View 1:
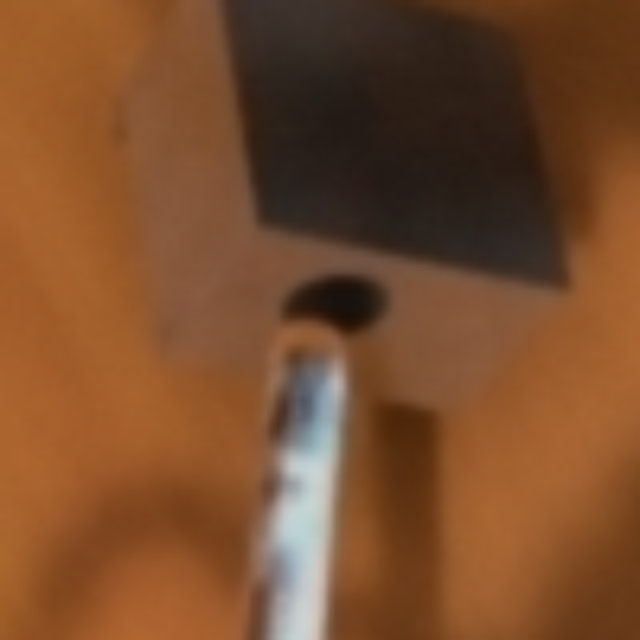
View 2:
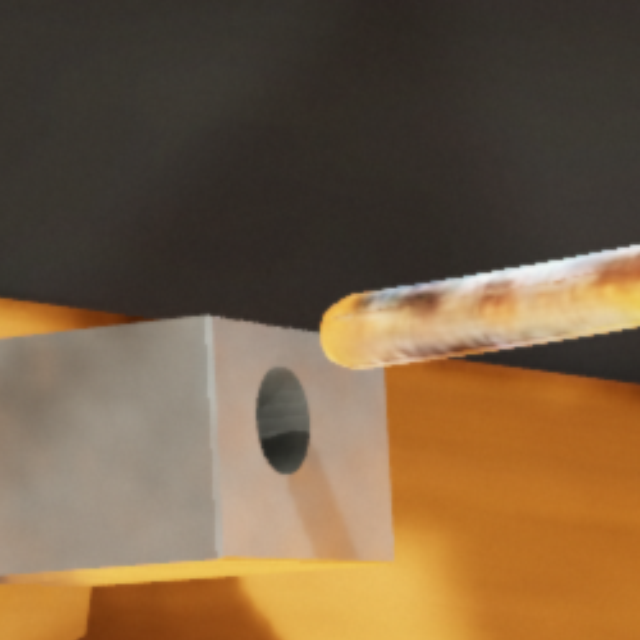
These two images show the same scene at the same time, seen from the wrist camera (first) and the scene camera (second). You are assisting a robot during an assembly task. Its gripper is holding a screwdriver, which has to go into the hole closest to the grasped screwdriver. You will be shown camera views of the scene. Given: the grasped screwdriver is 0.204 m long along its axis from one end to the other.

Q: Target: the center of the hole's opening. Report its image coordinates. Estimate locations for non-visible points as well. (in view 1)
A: (335, 306)
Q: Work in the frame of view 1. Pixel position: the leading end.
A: (309, 337)
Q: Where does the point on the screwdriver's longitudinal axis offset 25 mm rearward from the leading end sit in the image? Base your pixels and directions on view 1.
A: (301, 561)
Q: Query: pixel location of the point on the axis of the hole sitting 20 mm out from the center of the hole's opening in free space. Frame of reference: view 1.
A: (367, 481)
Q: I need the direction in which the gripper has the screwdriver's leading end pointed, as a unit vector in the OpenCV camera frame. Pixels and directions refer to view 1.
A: [0.01, -0.82, 0.57]
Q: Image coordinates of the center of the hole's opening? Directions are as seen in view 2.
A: (283, 420)
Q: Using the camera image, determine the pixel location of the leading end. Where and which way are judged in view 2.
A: (337, 335)
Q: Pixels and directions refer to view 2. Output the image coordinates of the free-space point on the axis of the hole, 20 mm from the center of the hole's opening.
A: (484, 401)
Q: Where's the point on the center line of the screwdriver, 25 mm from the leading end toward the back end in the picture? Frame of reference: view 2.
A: (575, 303)
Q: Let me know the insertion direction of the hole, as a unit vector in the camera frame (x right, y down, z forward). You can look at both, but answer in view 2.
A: [-0.87, 0.07, 0.49]
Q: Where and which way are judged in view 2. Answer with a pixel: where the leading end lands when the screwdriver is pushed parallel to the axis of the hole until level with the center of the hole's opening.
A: (239, 345)
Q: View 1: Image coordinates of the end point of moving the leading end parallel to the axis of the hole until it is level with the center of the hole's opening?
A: (294, 252)
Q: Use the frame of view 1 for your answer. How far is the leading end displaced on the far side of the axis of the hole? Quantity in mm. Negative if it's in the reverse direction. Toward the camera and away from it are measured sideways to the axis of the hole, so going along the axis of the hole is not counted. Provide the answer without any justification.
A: -9.6
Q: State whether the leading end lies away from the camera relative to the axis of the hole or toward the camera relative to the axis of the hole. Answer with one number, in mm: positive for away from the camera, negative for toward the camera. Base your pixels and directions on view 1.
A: -9.6
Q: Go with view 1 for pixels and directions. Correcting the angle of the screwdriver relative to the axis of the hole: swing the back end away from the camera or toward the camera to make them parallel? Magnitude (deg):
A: away, 5.8°
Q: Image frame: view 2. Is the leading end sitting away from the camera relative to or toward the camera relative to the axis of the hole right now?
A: toward
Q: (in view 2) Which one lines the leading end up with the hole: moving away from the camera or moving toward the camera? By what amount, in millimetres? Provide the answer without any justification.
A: away, 7.0 mm
